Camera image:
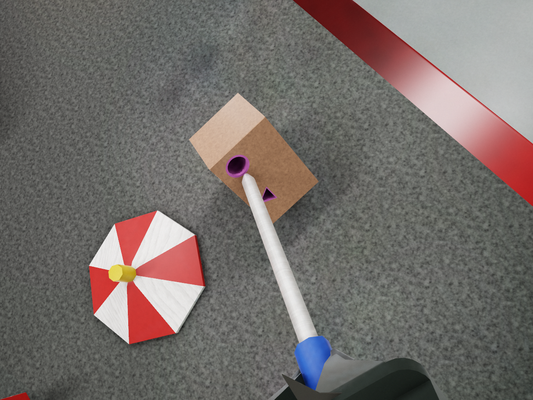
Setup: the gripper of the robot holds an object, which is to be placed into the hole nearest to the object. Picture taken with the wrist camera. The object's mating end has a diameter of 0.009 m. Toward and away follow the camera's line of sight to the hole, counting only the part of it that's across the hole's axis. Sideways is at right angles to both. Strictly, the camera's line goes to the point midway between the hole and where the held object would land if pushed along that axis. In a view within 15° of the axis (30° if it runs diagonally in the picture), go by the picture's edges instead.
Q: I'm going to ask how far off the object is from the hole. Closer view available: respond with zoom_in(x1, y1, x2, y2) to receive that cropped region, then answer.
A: zoom_in(210, 130, 310, 230)
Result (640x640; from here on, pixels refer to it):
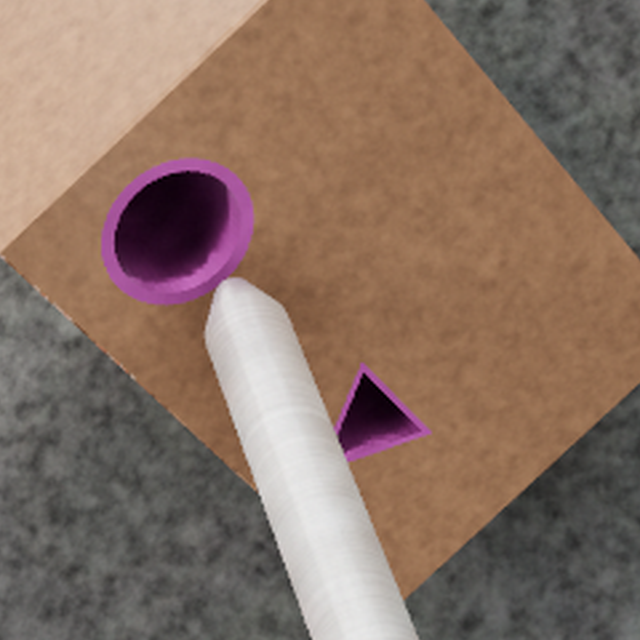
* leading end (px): [232, 291]
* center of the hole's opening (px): [178, 232]
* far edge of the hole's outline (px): [213, 275]
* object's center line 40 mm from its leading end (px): [324, 534]
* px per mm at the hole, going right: 9.6
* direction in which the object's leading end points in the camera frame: [-0.25, -0.61, 0.75]
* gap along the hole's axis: 2 mm
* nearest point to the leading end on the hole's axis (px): [185, 241]
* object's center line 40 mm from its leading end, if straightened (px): [388, 486]
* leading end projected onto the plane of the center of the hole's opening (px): [225, 282]
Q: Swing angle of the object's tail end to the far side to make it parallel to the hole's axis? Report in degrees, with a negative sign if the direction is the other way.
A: 0
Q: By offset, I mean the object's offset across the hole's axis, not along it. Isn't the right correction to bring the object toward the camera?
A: Yes
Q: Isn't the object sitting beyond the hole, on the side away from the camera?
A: Yes
